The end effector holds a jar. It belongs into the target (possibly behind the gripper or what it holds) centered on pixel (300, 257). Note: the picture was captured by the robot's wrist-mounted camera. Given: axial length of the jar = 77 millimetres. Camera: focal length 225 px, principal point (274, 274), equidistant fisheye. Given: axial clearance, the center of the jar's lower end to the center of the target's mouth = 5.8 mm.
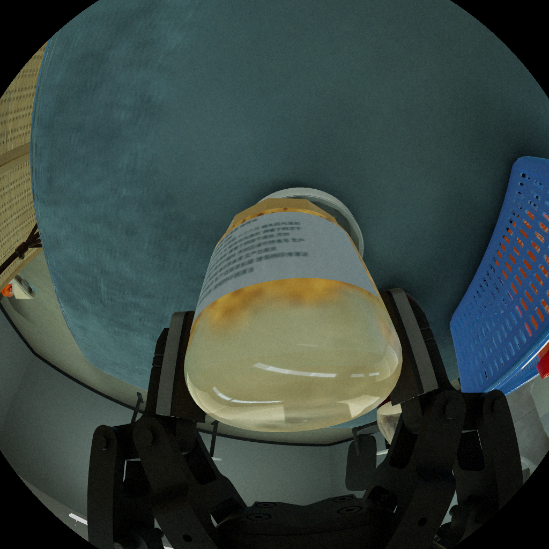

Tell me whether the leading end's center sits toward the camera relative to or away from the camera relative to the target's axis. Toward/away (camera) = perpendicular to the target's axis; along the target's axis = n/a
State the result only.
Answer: toward
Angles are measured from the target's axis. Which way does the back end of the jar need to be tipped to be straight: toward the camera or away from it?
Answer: The back end needs to be tipped toward the camera.
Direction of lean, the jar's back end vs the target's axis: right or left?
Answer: right
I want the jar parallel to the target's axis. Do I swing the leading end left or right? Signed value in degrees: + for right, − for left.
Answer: 4
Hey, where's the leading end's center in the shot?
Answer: (283, 255)
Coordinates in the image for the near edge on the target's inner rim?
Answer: (299, 200)
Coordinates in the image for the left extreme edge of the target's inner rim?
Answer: (241, 260)
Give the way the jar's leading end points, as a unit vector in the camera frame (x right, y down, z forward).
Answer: [-0.03, -0.66, 0.75]
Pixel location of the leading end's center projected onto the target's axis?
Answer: (301, 263)
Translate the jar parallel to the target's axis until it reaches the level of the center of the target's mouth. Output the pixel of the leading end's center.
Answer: (283, 249)
